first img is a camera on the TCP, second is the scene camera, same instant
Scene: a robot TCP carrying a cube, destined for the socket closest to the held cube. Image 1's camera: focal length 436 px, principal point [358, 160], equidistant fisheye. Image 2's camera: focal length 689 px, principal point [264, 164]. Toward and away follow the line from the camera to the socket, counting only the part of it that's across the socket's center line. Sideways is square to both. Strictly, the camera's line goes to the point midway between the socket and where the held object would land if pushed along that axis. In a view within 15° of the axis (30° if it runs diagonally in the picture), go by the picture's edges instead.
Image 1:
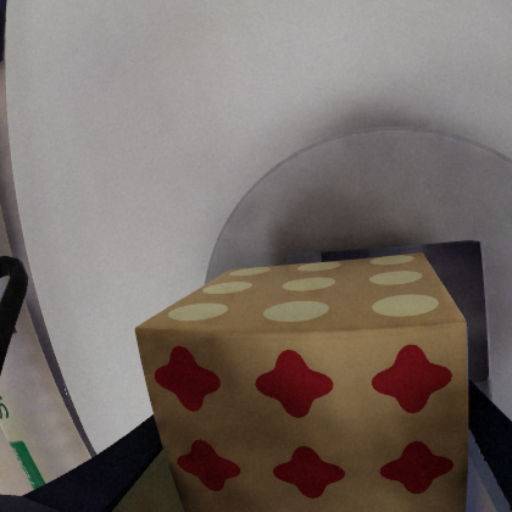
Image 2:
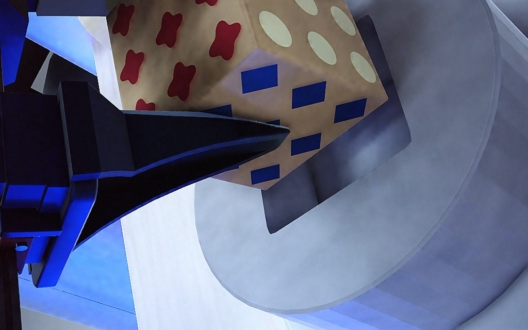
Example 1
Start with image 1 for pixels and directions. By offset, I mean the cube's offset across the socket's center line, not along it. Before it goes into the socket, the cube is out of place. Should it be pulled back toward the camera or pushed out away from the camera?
Pulled back

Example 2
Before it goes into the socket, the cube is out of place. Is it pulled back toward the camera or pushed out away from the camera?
Pushed out

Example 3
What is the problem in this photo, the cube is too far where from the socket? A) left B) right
A

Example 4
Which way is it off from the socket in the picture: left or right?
Left

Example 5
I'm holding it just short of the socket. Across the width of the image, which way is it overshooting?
To the left.

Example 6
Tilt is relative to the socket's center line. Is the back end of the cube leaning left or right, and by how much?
Right, 12°

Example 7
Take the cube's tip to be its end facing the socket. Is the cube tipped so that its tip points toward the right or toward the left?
Its tip points toward the left.

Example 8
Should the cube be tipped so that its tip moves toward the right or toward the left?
Its tip should move toward the right.
